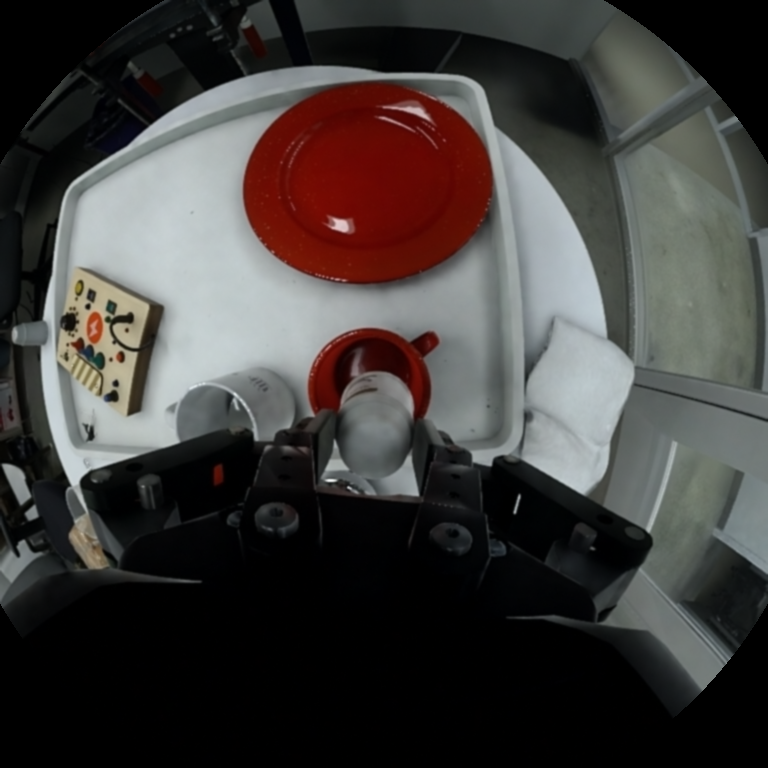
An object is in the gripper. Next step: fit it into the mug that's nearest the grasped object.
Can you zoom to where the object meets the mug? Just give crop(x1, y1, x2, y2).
crop(240, 250, 480, 490)
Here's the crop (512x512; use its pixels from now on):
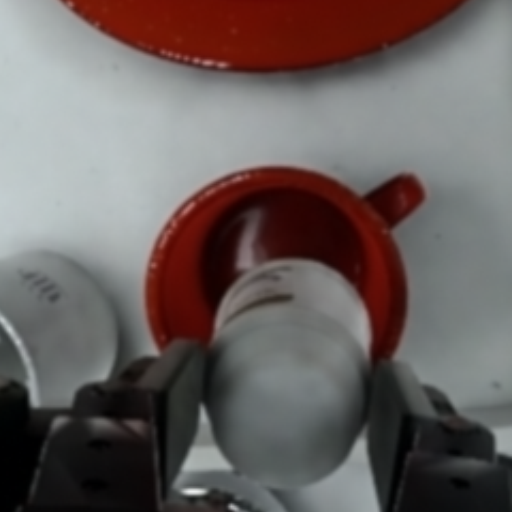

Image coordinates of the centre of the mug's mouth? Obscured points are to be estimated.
(274, 301)

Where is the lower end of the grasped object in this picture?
(292, 334)

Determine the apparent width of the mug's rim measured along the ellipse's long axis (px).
240

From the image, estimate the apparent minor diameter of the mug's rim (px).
234

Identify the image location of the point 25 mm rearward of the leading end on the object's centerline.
(290, 359)

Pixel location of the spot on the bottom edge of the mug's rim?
(276, 416)

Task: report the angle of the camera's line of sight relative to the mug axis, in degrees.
11

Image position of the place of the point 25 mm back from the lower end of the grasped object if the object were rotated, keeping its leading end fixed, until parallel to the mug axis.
(290, 356)

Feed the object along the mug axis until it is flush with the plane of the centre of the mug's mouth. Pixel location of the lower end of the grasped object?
(294, 313)

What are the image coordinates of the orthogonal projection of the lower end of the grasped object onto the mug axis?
(269, 321)

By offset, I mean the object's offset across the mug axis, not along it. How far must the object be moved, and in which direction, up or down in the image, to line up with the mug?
4 mm up

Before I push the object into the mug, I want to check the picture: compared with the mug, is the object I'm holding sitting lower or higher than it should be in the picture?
lower

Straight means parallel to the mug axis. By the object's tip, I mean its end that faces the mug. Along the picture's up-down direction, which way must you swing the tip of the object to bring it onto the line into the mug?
Downward

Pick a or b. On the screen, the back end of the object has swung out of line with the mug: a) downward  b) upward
a

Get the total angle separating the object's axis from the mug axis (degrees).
2
